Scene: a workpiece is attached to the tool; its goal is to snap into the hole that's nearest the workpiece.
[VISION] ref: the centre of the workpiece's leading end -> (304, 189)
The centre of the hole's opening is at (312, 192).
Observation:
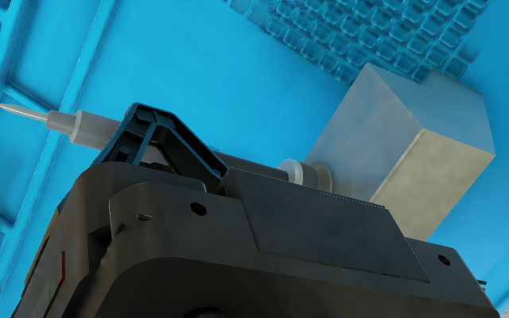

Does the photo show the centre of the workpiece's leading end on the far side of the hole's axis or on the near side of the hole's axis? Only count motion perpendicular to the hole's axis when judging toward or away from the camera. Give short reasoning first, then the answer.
Leading end at (304, 189), hole at (312, 192)
Gap along the axis ≈ 1.4 mm
Pushed straight in, it lands at (307, 190)
Its miss has a component of 5.6 px to the far side
Scale that way ≈ 1.65 px/mm
Offset = 5.6 / 1.65 = 3.4 mm
=> Far side

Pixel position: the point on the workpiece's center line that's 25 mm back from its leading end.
(239, 171)

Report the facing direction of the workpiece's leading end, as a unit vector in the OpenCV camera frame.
[0.86, 0.25, 0.45]
